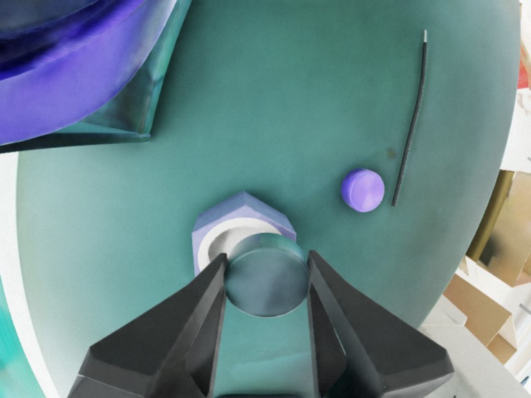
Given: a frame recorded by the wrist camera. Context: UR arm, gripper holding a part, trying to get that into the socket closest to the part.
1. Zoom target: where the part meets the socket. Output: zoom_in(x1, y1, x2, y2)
zoom_in(150, 160, 320, 330)
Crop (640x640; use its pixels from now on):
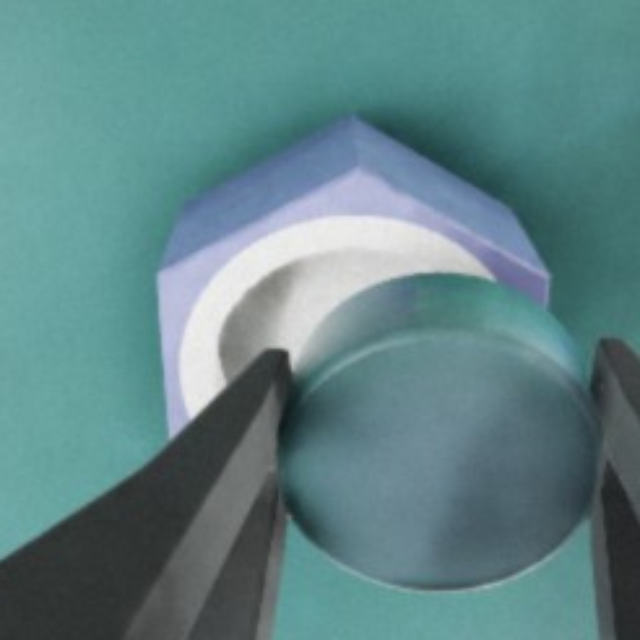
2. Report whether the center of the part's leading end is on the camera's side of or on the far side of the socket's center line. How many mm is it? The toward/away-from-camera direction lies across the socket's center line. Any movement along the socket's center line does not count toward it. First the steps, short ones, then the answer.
Leading end at [438, 406], socket at [353, 378]
Gap along the axis ≈ 11.7 mm
Pushed straight in, it lands at [428, 362]
Its miss has a component of 3.8 px towards the camera
Scale that way ≈ 6.17 px/mm
Offset = 3.8 / 6.17 = 0.6 mm
Final answer: 0.6 mm to the camera's side
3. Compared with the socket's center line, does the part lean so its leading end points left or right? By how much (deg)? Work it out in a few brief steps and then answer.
Leading end at [438, 406]
10 mm back along its center line: [439, 451]
If it were straight, that would be at [449, 450]
The difference has a component of 10.4 px left
At about 8.41 px/mm, that's 10.4 / 8.41 = 1.2 mm
Its tail end leans asin(1.2 / 10) = 7° that way, so its leading end points right
Final answer: 7° right
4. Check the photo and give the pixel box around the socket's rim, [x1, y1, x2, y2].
[212, 248, 492, 490]
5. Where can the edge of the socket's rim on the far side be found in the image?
[375, 489]
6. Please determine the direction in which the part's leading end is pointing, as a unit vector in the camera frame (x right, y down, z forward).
[0.00, -0.28, 0.96]
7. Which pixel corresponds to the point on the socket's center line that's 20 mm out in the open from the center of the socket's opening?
[361, 460]
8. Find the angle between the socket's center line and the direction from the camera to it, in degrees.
30
